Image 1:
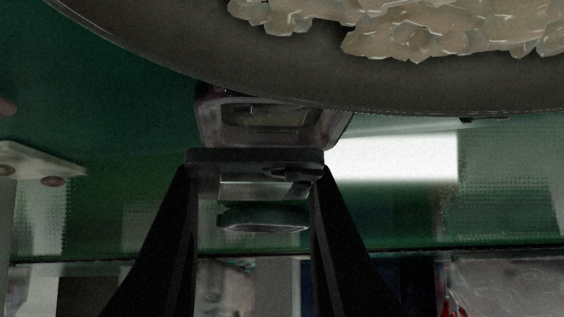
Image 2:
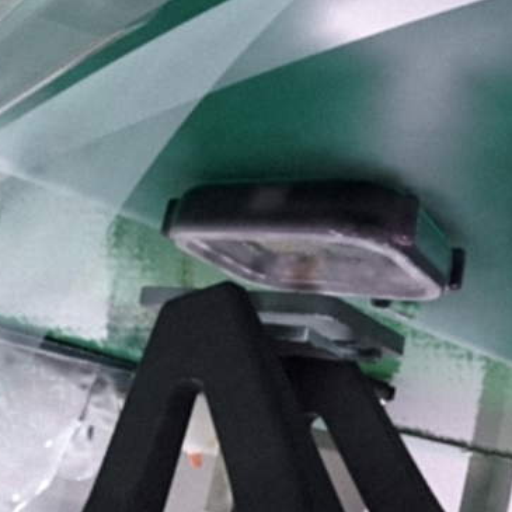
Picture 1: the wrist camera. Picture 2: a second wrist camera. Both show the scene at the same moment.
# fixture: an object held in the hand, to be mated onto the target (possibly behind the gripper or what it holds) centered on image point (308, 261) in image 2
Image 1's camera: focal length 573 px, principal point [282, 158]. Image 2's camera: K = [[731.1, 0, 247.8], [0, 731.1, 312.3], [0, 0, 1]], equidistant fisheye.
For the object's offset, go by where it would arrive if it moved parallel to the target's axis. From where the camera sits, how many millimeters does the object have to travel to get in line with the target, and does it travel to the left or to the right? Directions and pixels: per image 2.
3.8 mm, to the right
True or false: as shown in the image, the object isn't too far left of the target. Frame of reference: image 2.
False
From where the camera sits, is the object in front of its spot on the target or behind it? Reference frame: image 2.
in front
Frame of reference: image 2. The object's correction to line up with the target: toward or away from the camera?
Away
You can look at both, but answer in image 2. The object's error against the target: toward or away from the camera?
Toward
